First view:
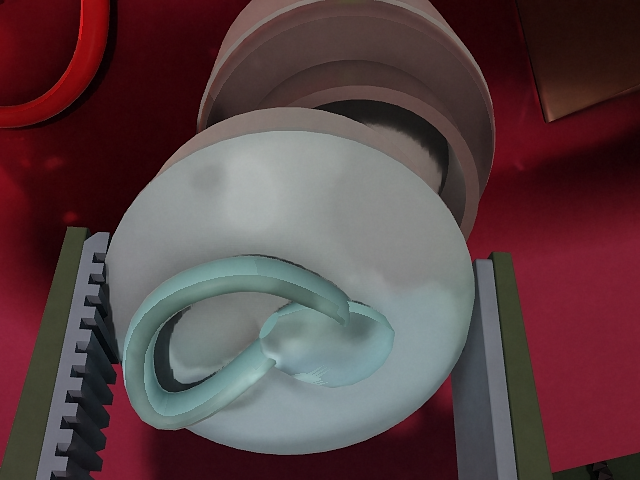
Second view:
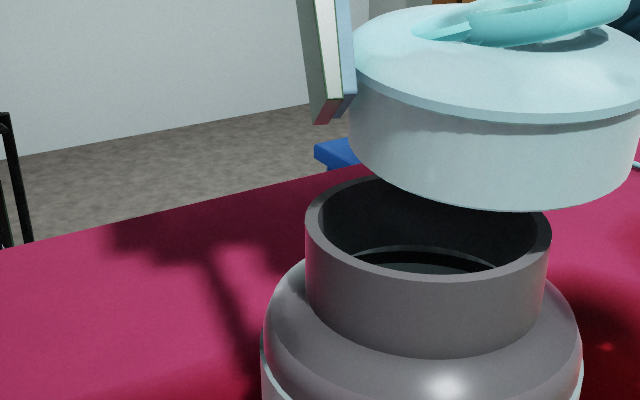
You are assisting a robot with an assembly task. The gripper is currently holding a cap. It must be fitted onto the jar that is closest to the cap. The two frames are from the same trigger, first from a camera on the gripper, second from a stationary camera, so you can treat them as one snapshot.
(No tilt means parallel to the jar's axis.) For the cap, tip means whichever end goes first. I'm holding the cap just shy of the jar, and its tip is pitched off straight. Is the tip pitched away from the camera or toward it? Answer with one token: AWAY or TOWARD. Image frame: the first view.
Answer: AWAY
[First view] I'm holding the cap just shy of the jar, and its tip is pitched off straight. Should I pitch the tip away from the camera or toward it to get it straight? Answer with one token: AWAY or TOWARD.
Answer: TOWARD
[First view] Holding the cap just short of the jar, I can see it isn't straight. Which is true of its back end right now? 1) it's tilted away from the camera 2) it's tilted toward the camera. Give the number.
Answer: 2
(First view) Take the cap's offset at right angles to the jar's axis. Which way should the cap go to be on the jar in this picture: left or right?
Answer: right
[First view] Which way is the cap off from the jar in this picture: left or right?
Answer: left
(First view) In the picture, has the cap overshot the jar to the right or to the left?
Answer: It has overshot to the left.
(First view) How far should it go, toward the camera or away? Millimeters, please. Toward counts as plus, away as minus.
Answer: +2.0 mm
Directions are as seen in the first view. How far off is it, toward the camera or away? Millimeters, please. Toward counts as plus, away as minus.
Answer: -2.0 mm
